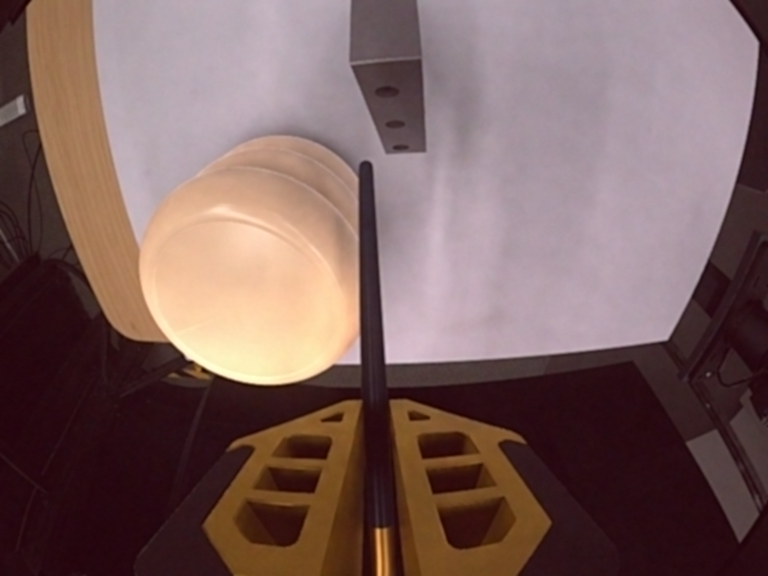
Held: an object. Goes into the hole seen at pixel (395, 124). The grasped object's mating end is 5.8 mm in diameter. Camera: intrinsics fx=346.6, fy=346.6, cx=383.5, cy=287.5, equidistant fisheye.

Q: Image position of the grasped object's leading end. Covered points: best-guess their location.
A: (365, 161)
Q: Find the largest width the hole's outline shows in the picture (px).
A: 20 px
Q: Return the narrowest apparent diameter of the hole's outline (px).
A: 8 px
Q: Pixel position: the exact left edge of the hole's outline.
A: (385, 124)
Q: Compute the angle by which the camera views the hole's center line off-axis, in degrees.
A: 65 degrees
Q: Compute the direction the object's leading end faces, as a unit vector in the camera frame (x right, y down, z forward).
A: [-0.04, -0.99, 0.11]
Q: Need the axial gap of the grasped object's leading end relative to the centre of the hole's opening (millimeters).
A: 13.4 mm
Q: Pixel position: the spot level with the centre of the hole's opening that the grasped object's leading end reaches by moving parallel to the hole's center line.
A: (365, 121)
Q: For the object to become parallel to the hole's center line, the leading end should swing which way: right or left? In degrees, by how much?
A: right, 1 degree
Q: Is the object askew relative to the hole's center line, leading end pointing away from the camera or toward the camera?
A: away
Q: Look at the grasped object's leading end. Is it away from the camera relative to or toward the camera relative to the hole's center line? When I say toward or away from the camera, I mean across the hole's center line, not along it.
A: toward
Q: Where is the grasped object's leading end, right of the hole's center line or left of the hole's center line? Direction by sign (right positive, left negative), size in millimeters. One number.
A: -9.3
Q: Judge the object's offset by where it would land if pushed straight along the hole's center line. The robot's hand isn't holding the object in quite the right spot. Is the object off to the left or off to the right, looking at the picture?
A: It's off to the left.
